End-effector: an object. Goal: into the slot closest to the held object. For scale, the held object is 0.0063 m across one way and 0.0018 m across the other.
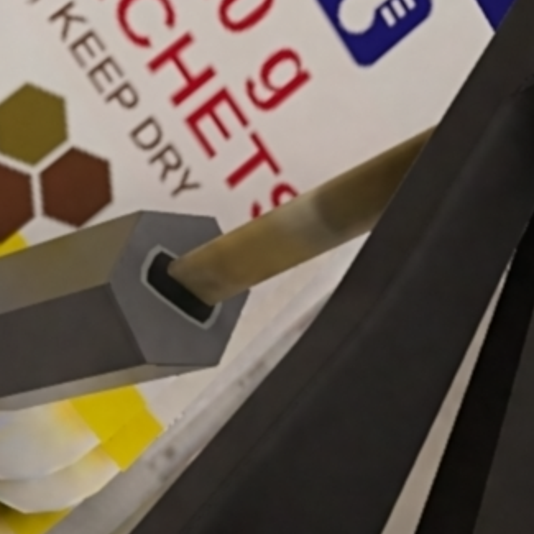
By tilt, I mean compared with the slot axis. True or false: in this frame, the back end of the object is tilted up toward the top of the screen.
True
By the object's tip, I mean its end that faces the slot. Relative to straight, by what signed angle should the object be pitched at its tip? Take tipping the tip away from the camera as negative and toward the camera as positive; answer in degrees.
+3.8°
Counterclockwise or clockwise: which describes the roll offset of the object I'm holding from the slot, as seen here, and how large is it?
Clockwise, 5.0°.
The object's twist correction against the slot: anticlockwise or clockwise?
The twist correction is anticlockwise.
